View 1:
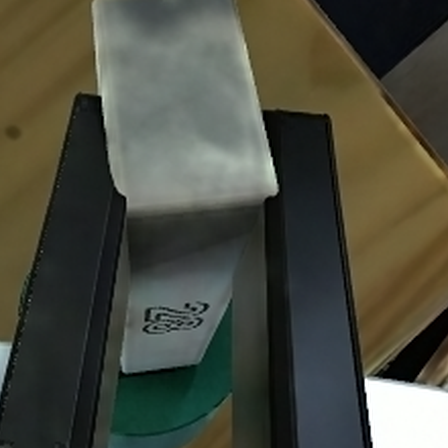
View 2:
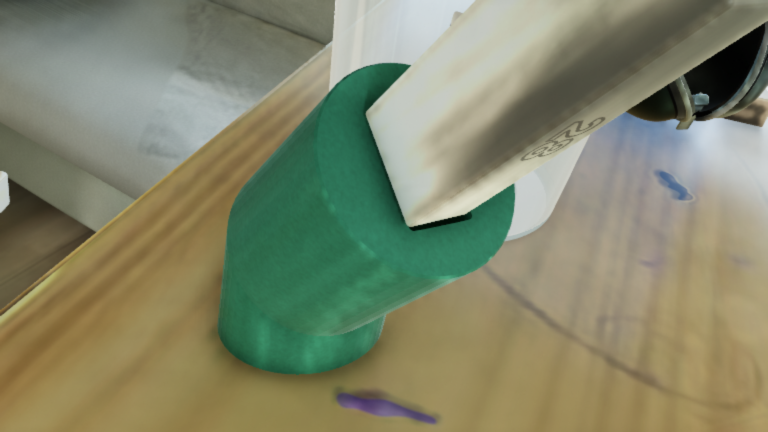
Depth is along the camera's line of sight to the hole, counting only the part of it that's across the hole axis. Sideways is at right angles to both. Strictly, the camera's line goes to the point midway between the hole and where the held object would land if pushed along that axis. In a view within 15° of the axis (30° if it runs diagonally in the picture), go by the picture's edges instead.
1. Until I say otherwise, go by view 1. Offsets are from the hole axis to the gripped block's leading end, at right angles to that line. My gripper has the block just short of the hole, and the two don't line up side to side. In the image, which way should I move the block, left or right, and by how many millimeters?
Left, 3 mm
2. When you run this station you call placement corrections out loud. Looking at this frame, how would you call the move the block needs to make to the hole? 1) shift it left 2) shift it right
1
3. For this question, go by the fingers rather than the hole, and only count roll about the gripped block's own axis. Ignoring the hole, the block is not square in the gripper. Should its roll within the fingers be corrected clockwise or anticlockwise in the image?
Clockwise
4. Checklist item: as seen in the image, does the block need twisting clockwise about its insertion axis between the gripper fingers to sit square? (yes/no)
Yes
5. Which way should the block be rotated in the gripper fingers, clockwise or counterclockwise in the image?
Clockwise
